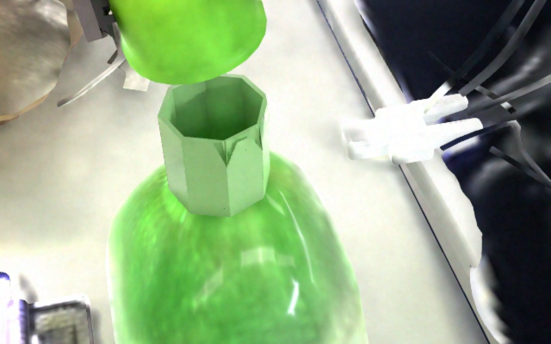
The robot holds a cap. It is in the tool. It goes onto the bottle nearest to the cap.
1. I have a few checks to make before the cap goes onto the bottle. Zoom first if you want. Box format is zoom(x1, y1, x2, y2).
zoom(70, 0, 290, 220)
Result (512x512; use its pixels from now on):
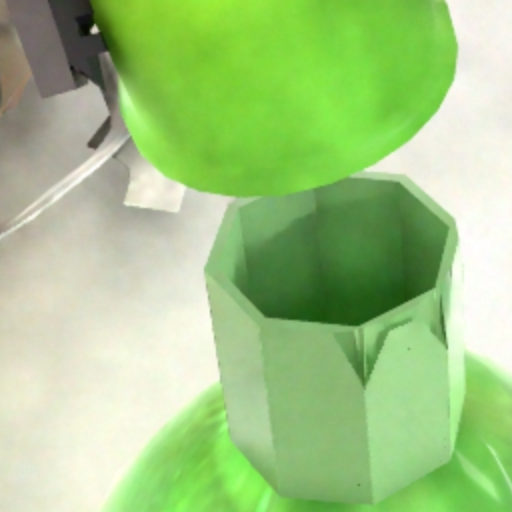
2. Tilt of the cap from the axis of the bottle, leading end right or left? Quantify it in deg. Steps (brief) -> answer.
Leading end at (291, 78)
10 mm back along its center line: (269, 6)
If it were straight, that would be at (283, 0)
The difference has a component of 13.6 px left
At about 9.61 px/mm, that's 13.6 / 9.61 = 1.4 mm
Its top leans asin(1.4 / 10) = 8° that way, so its leading end points right
=> 8 degrees right
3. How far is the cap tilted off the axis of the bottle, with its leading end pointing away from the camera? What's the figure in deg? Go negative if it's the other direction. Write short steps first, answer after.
If it were straight, the cap would be seen about 54° from end-on
It's seen about 50° from end-on
Its top leans 54 - 50 = 4° closer to the camera, so its leading end points farther from the camera
=> 4
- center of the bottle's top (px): (334, 246)
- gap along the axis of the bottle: 25.1 mm
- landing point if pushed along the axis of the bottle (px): (310, 252)
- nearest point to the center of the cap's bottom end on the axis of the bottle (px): (317, 72)
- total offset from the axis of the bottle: 2.9 mm
